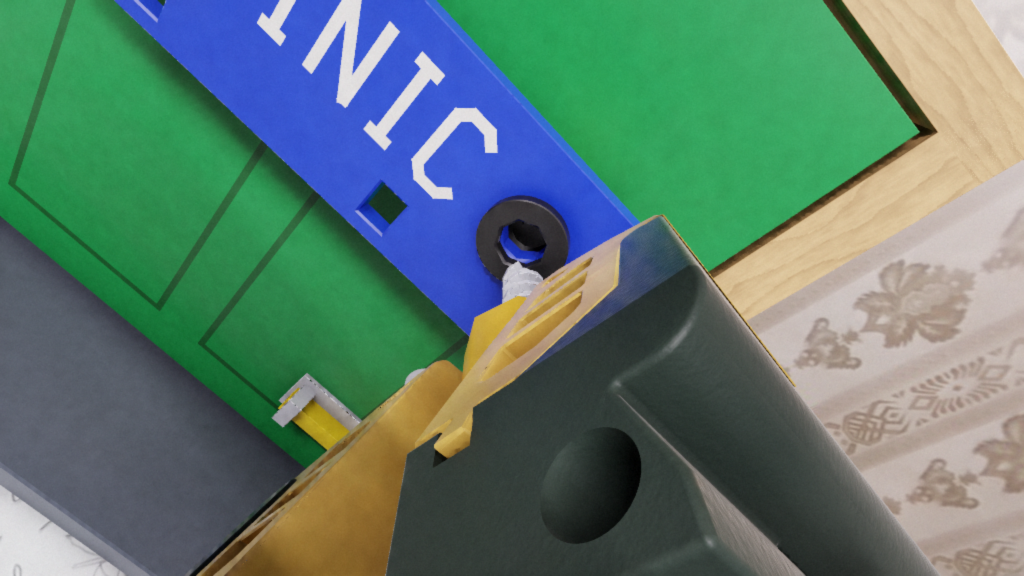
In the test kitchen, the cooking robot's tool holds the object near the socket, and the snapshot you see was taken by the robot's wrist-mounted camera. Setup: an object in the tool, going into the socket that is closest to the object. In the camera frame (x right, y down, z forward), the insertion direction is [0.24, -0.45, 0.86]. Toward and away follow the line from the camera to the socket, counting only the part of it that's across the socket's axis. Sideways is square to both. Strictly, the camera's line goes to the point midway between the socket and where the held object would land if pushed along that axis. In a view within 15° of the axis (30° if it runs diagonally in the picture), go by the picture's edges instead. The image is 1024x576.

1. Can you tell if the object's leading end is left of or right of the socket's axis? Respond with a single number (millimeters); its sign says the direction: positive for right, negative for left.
4.1
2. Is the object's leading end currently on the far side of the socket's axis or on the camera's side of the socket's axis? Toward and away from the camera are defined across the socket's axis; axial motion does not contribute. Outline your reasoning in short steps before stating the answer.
Leading end at [522, 277], socket at [520, 245]
Gap along the axis ≈ 2.3 mm
Pushed straight in, it lands at [524, 273]
Its miss has a component of 22.6 px away from the camera
Scale that way ≈ 3.48 px/mm
Offset = 22.6 / 3.48 = 6.5 mm
So: far side
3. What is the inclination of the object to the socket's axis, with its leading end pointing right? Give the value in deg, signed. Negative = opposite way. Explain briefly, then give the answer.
Leading end at [522, 277]
10 mm back along its center line: [523, 298]
If it were straight, that would be at [513, 295]
The difference has a component of 10.6 px right
At about 4.21 px/mm, that's 10.6 / 4.21 = 2.5 mm
Its rear end leans asin(2.5 / 10) = 14° that way, so its leading end points left
So: -14
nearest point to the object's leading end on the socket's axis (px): [518, 249]
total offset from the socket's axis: 7.7 mm
